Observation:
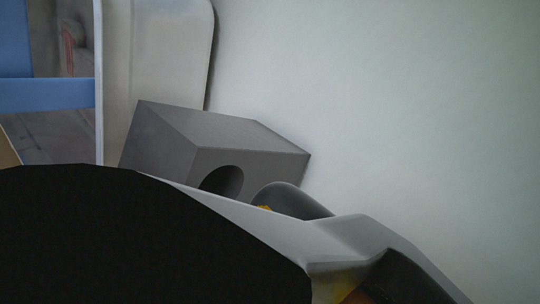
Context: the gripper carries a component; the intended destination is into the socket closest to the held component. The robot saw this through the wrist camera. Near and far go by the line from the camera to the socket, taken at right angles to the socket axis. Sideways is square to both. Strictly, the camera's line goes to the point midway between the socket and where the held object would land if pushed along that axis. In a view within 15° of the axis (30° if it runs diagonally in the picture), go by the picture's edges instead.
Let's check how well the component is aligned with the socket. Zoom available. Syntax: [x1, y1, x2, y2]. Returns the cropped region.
[140, 40, 360, 260]
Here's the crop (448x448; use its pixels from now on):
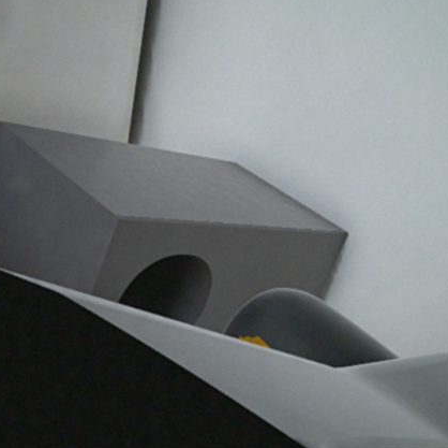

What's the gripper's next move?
Swing the component's rear end 4° toward the top of the picture and 7° toward the viewer, pivoting on its leading end. Shift the component 0.0059 m toward the bottom of the picture and 0.0130 m away from the viewer. Then slide it straight in.

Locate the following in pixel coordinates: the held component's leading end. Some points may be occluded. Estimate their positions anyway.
(246, 320)

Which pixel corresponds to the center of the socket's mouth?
(163, 306)

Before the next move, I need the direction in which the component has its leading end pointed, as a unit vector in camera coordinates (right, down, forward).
[-0.68, -0.56, 0.47]

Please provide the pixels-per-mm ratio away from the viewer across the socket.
4.0

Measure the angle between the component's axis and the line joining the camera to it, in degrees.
66

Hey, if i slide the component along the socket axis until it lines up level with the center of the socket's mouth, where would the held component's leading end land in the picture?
(146, 239)
